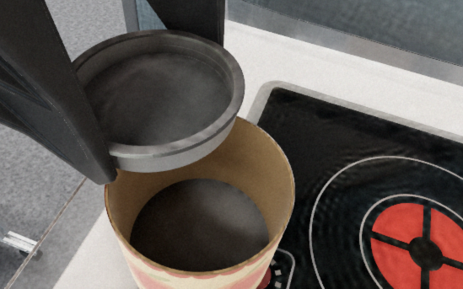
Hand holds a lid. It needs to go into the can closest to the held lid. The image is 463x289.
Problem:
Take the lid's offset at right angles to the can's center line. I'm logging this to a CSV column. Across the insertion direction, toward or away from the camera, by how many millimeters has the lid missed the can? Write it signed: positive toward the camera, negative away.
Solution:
-31.0
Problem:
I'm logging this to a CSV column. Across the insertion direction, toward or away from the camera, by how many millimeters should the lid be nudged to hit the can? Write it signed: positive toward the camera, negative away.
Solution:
31.0
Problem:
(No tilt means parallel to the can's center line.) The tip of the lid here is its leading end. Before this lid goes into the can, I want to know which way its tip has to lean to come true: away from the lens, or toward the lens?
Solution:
Away from the lens
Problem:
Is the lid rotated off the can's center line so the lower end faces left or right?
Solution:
Right
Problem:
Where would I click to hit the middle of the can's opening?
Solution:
(202, 180)
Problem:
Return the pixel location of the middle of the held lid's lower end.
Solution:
(156, 106)
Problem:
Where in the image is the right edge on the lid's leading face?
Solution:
(236, 100)
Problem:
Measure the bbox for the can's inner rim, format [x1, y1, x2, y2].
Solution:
[109, 112, 291, 272]
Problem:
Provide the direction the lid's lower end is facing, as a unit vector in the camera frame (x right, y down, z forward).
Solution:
[-0.04, 0.68, 0.73]
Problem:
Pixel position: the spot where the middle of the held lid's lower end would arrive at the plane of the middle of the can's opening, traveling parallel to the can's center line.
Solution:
(157, 114)
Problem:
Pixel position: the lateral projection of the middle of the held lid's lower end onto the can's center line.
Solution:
(202, 173)
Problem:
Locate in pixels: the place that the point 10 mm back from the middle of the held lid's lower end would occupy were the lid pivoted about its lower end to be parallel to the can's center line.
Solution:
(154, 88)
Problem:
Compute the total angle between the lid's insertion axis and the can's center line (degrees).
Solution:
4
